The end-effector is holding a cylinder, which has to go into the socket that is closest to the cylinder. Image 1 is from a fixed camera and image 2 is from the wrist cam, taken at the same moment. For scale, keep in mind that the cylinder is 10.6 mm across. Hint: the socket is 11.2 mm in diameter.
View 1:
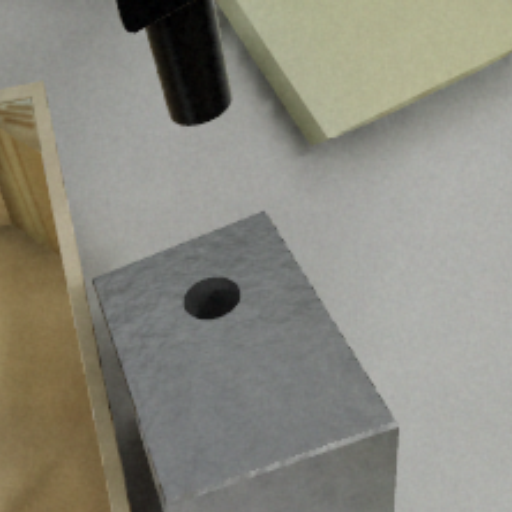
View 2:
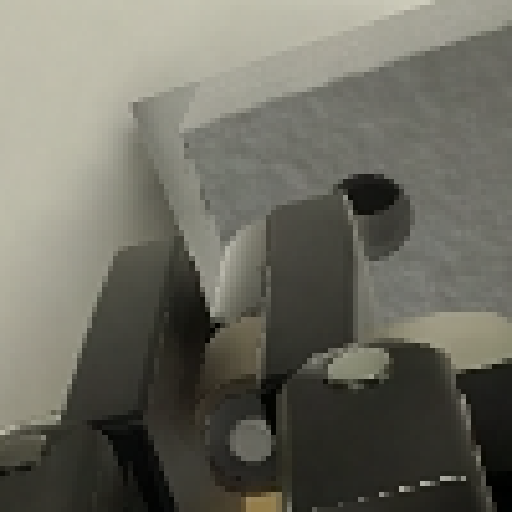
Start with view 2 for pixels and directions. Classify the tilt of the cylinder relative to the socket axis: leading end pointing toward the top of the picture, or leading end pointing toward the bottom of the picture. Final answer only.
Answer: up

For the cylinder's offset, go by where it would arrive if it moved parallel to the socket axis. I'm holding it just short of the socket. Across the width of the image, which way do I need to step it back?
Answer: To the right.

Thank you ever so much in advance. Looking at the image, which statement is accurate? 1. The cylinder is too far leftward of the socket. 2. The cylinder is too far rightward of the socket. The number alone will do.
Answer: 1

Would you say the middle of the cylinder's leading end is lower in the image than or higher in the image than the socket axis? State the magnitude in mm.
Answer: higher, 4.0 mm
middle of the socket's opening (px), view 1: (211, 297)
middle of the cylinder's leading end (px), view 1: (200, 106)
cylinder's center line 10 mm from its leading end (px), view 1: (187, 50)
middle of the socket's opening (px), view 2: (367, 217)
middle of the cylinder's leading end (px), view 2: (274, 267)
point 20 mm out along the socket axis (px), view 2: (369, 263)
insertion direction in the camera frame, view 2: [0.02, -0.33, 0.94]
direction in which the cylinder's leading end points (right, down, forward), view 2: [0.02, -0.36, 0.93]
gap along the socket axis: 35.3 mm
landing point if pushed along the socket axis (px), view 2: (285, 186)
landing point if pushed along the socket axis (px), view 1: (231, 258)

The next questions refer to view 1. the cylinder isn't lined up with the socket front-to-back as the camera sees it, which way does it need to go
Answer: forward, toward the camera

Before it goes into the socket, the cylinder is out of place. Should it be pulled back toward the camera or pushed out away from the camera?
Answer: Pulled back

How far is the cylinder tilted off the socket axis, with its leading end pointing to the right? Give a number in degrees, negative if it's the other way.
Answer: 2
